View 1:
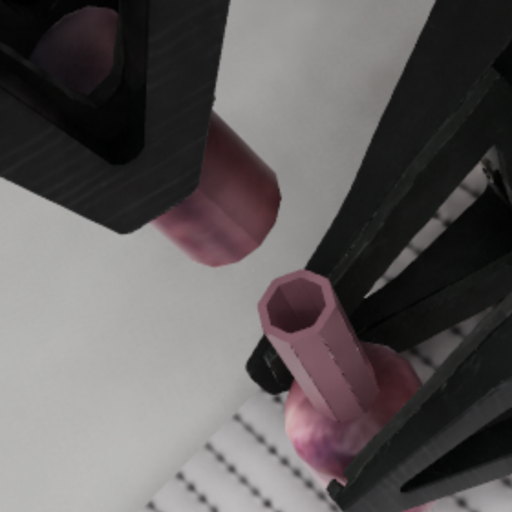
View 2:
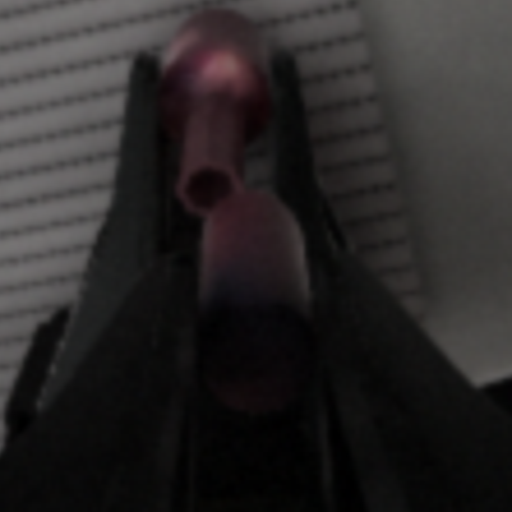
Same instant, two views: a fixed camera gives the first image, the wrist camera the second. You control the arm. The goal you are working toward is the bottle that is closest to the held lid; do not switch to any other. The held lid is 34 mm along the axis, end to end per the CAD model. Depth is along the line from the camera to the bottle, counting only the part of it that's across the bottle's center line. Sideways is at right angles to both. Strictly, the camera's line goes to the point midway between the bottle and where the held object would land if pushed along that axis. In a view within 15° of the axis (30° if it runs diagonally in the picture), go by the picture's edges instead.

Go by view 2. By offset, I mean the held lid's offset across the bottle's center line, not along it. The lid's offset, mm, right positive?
7.2 mm

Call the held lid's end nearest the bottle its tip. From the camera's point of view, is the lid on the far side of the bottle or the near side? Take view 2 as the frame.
The near side

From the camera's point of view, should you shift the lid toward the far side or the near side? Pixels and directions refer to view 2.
The far side

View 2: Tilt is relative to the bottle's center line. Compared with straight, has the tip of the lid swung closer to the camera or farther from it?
farther

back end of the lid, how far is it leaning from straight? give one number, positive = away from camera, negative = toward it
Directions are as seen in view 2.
-11°
